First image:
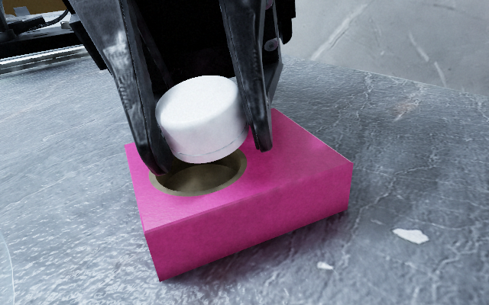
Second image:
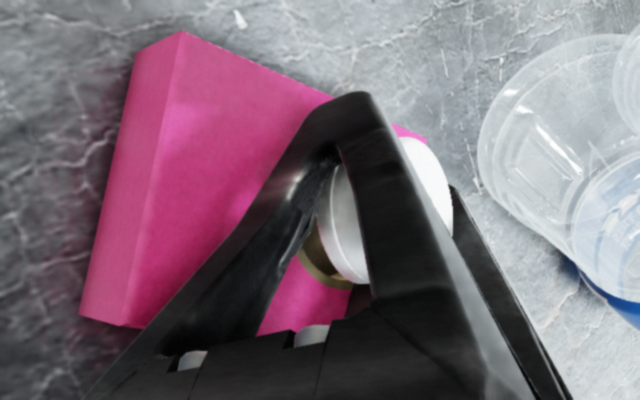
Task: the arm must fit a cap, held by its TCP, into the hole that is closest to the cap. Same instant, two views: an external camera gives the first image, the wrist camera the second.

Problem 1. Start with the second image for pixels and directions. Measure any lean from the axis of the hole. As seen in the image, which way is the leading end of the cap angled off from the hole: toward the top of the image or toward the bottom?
bottom

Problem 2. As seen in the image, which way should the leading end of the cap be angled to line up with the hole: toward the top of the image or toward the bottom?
top

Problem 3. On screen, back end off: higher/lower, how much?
Higher, 5°

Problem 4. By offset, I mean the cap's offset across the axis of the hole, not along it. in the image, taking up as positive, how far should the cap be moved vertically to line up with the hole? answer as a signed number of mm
+0.6 mm

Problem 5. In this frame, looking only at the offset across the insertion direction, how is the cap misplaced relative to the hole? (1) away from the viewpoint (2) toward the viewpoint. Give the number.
2

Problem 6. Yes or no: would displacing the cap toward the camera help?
No

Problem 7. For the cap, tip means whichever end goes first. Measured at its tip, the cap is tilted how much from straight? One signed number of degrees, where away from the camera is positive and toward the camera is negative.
-14°

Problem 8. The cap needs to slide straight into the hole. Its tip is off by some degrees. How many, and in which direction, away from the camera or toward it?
14 degrees, toward the camera.

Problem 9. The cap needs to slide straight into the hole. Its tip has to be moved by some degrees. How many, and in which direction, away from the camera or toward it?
14 degrees, away from the camera.
